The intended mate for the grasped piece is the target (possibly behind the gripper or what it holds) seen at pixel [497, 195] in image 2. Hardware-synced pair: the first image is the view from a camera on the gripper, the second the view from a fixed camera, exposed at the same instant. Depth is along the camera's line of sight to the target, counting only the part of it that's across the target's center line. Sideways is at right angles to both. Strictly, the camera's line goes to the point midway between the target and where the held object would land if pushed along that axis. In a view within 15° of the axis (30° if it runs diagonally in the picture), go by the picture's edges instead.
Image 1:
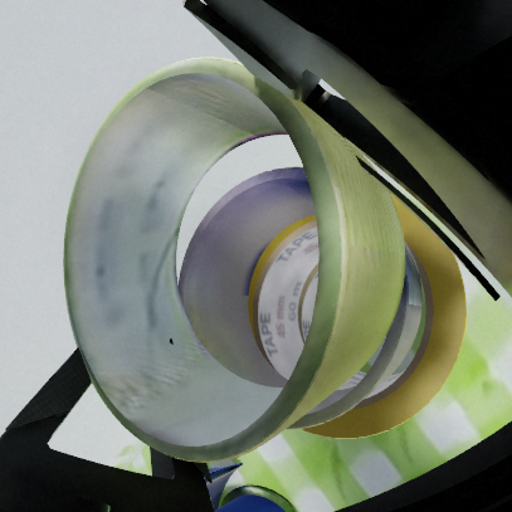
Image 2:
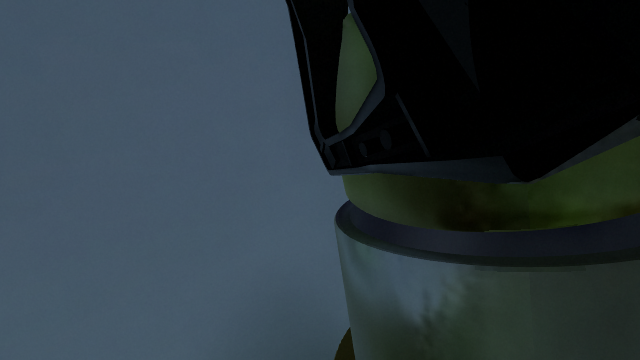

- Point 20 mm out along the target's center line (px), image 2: (491, 117)
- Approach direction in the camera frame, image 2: [0.16, 0.97, 0.17]
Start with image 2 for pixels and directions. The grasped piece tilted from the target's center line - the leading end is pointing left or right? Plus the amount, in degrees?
Right, 1 deg
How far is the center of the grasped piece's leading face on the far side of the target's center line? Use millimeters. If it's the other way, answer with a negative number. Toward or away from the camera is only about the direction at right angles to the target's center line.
9.9
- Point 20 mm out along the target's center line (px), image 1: (230, 290)
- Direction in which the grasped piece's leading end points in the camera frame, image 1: [0.67, -0.01, 0.74]
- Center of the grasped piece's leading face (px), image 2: (493, 161)
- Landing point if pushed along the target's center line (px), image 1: (274, 264)
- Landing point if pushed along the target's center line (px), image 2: (495, 186)
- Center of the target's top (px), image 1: (270, 295)
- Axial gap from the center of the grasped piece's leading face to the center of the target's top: 7.1 mm
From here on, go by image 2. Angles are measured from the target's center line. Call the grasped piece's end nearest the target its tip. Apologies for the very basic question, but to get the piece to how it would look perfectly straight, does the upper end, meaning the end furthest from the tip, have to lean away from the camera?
Yes
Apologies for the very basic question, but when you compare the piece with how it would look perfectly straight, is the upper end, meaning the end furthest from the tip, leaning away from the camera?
No
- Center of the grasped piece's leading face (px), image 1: (262, 260)
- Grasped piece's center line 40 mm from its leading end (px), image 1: (151, 259)
